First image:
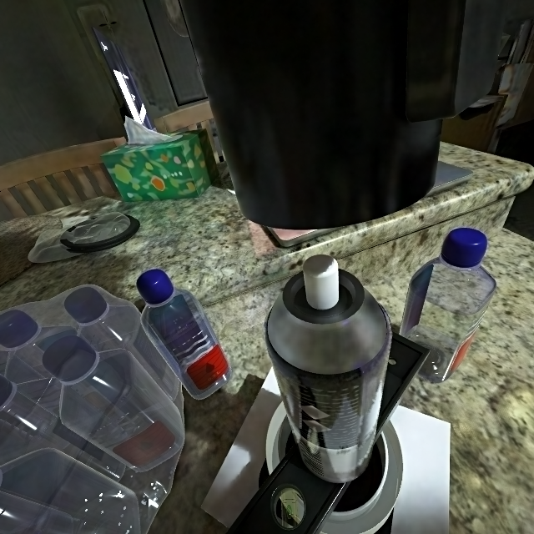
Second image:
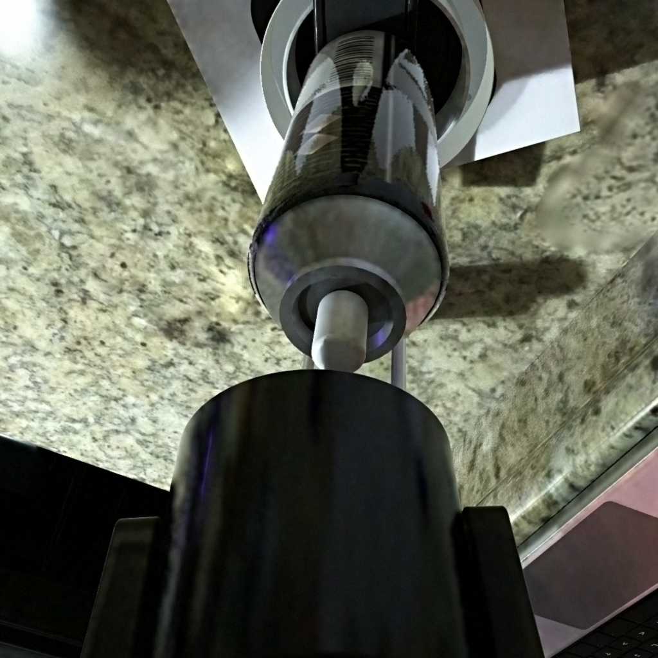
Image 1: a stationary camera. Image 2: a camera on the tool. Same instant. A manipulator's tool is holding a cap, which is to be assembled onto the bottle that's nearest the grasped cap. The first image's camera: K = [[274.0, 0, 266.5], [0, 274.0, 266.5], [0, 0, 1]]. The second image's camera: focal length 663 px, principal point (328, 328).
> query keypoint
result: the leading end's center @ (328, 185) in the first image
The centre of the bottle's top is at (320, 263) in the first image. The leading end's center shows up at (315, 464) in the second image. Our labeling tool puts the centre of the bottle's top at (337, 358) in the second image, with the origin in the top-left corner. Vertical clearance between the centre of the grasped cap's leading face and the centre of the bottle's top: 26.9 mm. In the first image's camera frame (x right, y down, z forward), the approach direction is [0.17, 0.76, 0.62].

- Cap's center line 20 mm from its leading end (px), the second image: (313, 561)
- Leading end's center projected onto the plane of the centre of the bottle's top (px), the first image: (331, 260)
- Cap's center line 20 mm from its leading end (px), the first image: (320, 105)
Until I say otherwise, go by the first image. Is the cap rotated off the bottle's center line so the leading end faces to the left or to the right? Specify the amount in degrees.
3 deg right
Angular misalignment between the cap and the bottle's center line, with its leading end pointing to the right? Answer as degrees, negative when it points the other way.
3
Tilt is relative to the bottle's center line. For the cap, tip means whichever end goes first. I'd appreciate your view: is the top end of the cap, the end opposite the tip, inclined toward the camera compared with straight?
No
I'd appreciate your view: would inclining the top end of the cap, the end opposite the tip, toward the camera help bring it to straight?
Yes
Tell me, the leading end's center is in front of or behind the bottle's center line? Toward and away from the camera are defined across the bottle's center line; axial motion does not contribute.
Behind
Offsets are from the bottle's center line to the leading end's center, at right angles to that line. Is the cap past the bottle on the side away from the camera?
Yes
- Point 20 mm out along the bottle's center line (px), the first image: (316, 211)
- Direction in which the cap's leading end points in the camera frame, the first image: [0.22, 0.81, 0.55]
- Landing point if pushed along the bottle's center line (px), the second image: (327, 369)
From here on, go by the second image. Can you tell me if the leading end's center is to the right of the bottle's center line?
No
